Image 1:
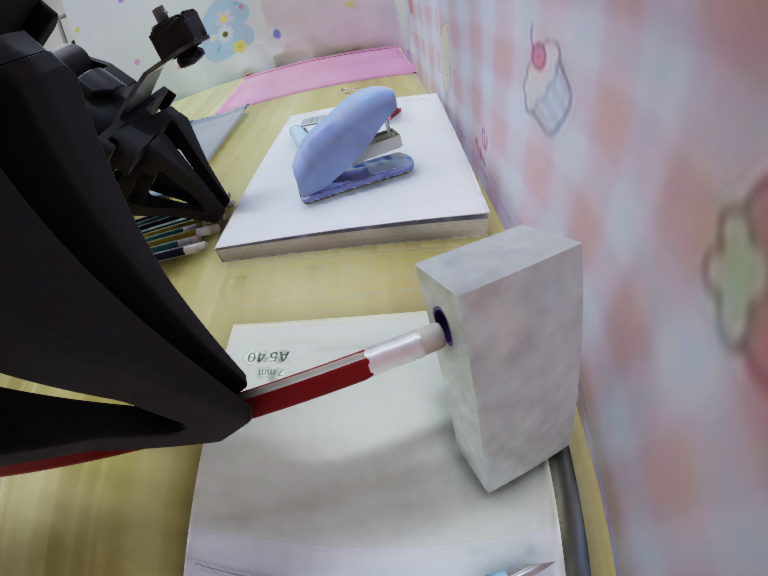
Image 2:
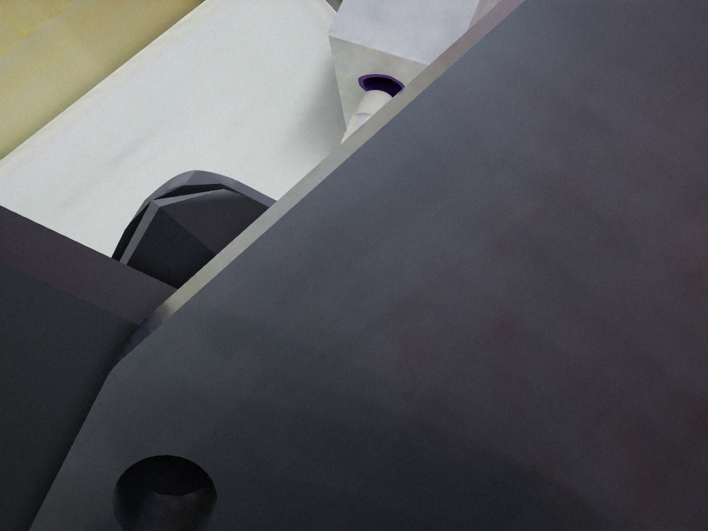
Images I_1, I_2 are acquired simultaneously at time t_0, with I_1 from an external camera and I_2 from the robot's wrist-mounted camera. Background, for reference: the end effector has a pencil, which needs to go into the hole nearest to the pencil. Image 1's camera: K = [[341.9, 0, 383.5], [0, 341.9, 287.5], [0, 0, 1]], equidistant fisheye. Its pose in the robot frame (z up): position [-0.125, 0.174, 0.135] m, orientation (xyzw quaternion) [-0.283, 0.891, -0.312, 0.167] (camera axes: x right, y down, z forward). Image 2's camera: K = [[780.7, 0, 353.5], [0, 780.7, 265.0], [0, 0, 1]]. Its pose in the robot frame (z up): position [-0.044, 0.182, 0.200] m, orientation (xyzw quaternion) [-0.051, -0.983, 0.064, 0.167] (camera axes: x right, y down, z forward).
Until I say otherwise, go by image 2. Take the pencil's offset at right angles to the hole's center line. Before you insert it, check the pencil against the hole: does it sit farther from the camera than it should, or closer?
Farther

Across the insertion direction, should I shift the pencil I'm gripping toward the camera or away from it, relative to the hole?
I should shift it toward the camera.
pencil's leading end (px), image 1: (441, 333)
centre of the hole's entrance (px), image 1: (442, 324)
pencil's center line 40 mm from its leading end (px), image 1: (282, 391)
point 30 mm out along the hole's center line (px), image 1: (322, 372)
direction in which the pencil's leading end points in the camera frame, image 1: [0.93, -0.33, 0.17]
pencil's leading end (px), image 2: (381, 97)
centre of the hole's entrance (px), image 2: (385, 89)
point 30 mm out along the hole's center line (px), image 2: (324, 228)
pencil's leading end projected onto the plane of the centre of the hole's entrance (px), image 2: (382, 95)
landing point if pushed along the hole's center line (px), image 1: (443, 332)

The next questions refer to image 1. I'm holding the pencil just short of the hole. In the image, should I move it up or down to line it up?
up

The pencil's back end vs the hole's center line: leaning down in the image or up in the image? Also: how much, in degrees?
up, 1 degree

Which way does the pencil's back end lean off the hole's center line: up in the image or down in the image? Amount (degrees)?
up, 1 degree
